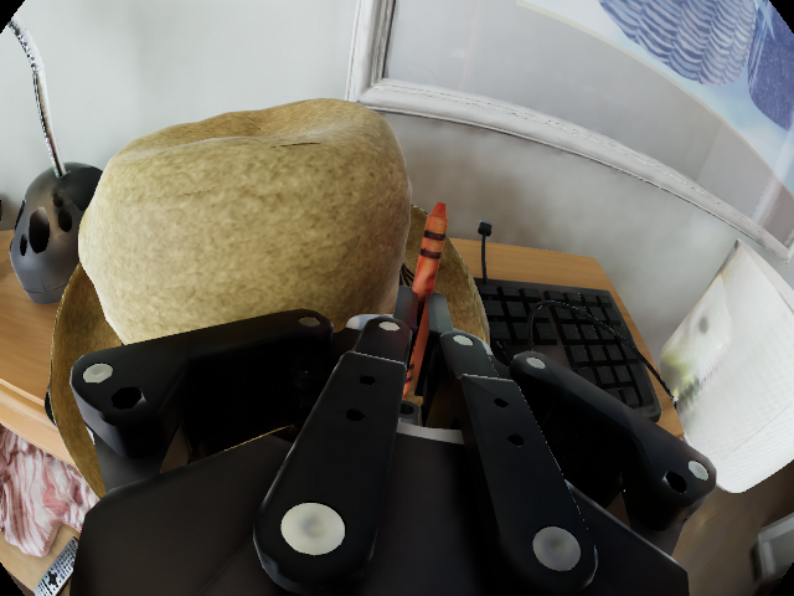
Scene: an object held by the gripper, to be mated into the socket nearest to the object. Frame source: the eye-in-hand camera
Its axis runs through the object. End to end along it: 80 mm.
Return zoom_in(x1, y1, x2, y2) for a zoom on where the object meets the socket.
zoom_in(330, 350, 460, 480)
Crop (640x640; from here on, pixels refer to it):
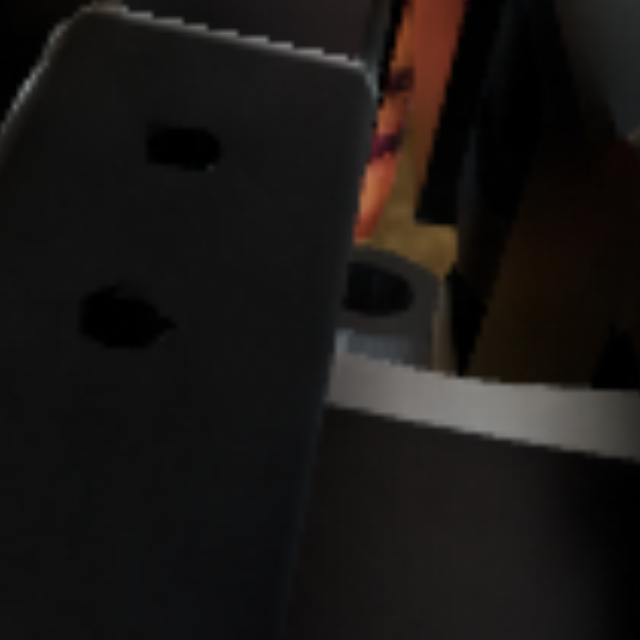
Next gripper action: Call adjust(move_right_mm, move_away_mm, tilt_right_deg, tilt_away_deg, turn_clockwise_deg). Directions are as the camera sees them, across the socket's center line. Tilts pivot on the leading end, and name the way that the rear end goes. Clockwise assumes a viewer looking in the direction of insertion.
adjust(3.9, 3.6, -1, 8, 0)
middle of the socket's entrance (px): (366, 288)
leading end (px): (337, 220)
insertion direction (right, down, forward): [-0.19, 0.96, 0.20]
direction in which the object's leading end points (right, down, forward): [-0.18, 0.92, 0.34]
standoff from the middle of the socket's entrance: 8.2 mm
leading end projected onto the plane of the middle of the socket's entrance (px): (319, 298)
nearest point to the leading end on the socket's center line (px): (384, 211)
